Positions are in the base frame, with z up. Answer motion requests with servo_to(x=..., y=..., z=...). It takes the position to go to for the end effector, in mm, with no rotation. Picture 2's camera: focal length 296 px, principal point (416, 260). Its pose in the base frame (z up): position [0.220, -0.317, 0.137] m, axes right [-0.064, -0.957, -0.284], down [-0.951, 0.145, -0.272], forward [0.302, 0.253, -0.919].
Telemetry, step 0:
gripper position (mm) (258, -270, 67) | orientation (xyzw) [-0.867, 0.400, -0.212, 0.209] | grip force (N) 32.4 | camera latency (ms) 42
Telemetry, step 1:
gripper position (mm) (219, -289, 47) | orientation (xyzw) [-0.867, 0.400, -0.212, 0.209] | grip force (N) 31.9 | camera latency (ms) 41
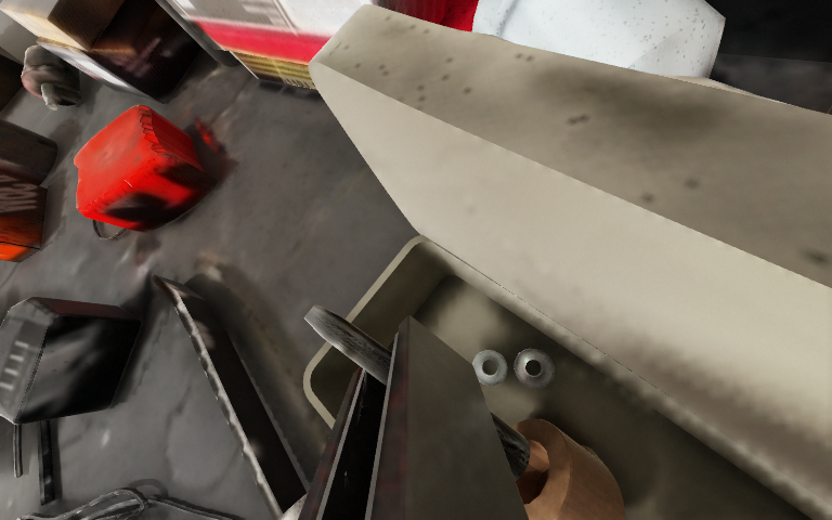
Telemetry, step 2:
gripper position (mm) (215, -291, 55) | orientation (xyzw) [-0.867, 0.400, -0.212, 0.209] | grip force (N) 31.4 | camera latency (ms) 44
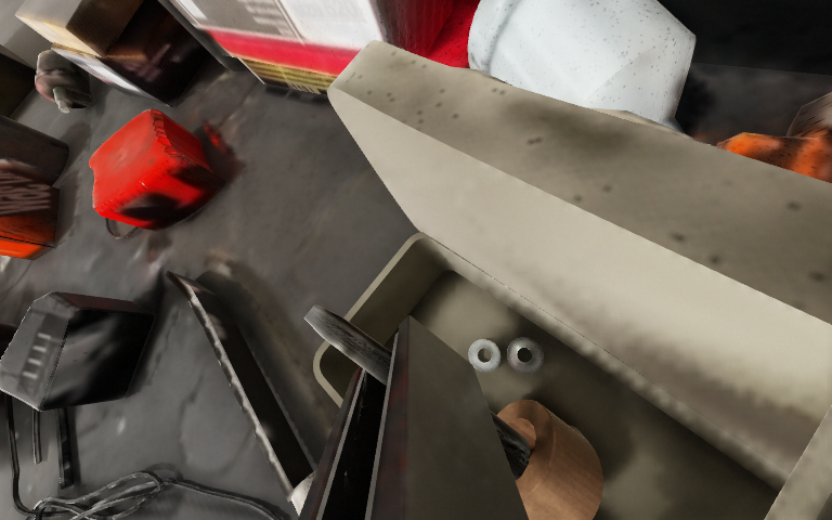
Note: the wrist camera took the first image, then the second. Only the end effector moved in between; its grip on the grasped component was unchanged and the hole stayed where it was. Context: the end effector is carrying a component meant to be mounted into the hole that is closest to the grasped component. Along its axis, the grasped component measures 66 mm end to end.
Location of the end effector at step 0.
(258, -270, 67)
